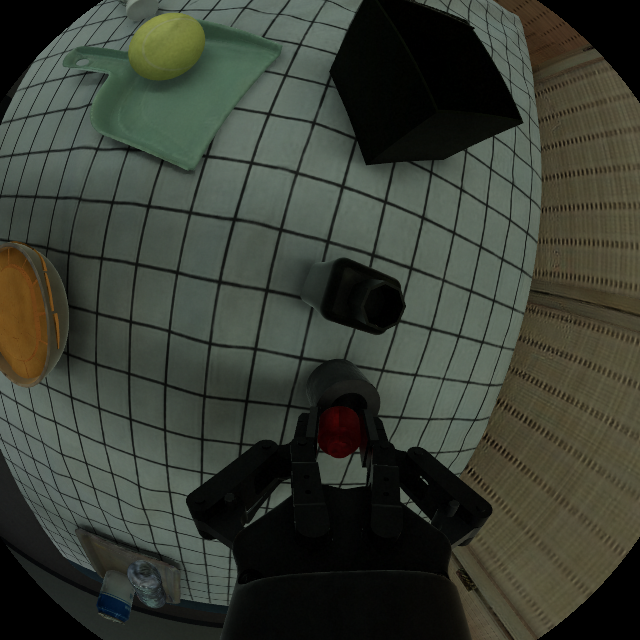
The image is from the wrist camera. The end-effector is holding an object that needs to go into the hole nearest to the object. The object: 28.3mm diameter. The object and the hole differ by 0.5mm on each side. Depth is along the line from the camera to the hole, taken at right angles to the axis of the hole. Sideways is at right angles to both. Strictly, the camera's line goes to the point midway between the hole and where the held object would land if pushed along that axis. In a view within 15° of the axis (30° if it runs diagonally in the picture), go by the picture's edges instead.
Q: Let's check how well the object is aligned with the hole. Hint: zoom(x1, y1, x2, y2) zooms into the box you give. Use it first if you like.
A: zoom(280, 370, 400, 490)
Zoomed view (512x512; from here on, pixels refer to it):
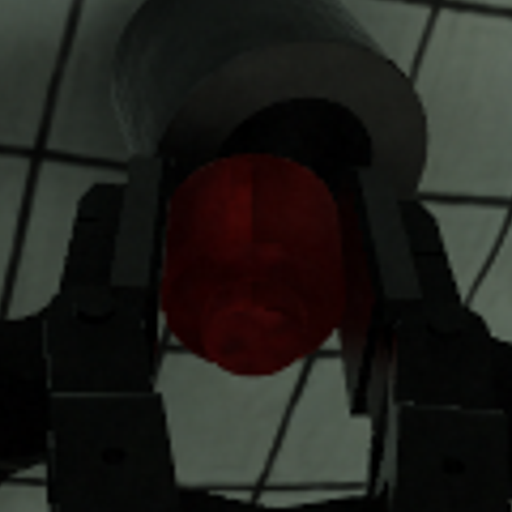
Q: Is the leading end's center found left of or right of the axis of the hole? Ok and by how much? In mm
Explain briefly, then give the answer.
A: Leading end at [251, 221], hole at [293, 171]
Gap along the axis ≈ 9.9 mm
Pushed straight in, it lands at [236, 190]
Its miss has a component of 58.9 px left
Scale that way ≈ 5.81 px/mm
Offset = 58.9 / 5.81 = 10.1 mm
Answer: Left, 10.1 mm
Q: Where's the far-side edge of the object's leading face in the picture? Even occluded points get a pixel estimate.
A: [283, 281]
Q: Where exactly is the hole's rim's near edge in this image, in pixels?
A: [261, 108]
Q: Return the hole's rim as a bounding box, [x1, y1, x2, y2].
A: [210, 97, 372, 240]
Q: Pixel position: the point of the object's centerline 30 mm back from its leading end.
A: [255, 344]
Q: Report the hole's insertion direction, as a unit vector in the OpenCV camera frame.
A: [-0.20, -0.21, 0.96]
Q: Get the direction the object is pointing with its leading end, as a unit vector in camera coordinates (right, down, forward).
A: [0.04, -0.26, 0.96]
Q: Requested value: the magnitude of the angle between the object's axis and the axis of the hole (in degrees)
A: 14 degrees
